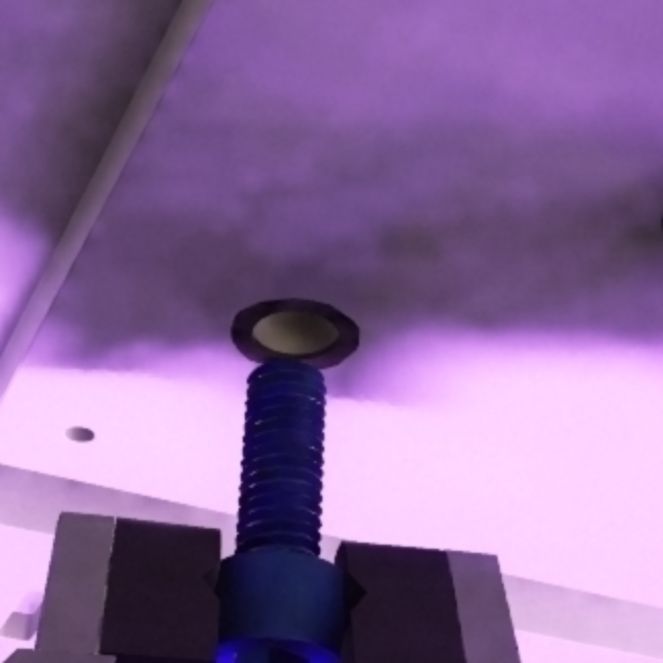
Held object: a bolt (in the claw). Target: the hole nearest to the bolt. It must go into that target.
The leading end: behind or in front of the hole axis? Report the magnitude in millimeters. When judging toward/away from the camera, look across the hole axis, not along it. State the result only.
2 mm behind
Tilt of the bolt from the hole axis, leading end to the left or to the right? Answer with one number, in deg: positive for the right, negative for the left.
0
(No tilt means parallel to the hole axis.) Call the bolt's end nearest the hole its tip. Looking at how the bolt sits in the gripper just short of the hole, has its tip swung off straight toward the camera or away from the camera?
Its tip has swung 2° toward the camera.
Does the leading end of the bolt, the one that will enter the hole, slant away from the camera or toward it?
toward
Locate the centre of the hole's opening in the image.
(295, 336)
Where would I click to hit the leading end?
(287, 380)
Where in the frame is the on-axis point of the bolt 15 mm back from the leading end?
(279, 522)
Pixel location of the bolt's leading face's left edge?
(246, 378)
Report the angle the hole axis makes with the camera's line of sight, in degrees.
56
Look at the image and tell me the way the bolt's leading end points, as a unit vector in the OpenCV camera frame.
[0.01, -0.76, 0.65]
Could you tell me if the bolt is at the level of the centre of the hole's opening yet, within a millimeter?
No
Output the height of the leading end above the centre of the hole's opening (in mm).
4
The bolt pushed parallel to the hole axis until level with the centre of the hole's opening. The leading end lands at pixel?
(288, 344)
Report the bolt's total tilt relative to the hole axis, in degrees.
2
